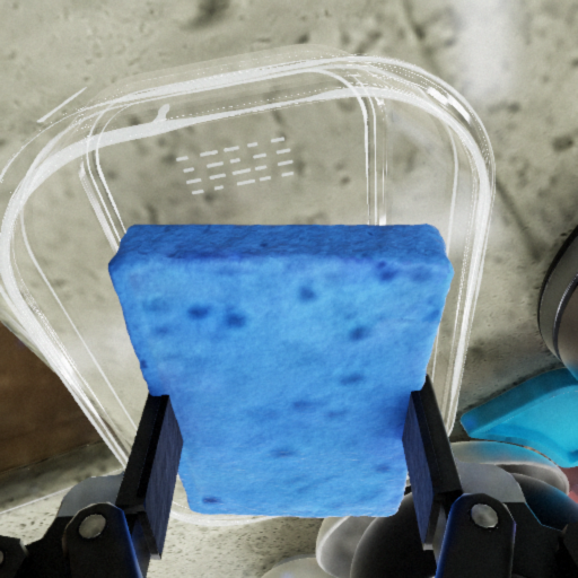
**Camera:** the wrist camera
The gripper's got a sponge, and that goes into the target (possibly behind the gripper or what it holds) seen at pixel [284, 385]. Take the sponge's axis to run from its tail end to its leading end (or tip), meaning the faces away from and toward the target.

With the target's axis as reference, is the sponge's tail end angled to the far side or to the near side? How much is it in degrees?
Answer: Near side, 2.2°

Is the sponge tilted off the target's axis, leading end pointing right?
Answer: Yes

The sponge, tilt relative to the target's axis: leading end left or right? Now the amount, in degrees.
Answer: Right, 11.7°

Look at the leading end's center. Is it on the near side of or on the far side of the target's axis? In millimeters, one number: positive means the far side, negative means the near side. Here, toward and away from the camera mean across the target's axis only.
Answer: -14.8

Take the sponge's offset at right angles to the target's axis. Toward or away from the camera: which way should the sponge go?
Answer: Away from the camera

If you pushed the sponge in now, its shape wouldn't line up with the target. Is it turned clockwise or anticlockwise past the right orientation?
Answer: It's turned clockwise past it.

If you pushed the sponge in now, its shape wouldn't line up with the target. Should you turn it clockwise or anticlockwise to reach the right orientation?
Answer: Turn it anticlockwise.
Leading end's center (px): (289,381)
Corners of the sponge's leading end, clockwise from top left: (121,220), (447,217), (393,480), (198,477)
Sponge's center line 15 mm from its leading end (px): (288,425)
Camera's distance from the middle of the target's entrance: 17.0 cm
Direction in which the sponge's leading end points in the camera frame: [0.03, -0.66, 0.75]
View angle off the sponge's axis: 51.9°
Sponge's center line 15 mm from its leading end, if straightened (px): (299,425)
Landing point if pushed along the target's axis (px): (284,355)
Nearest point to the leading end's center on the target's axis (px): (289,410)
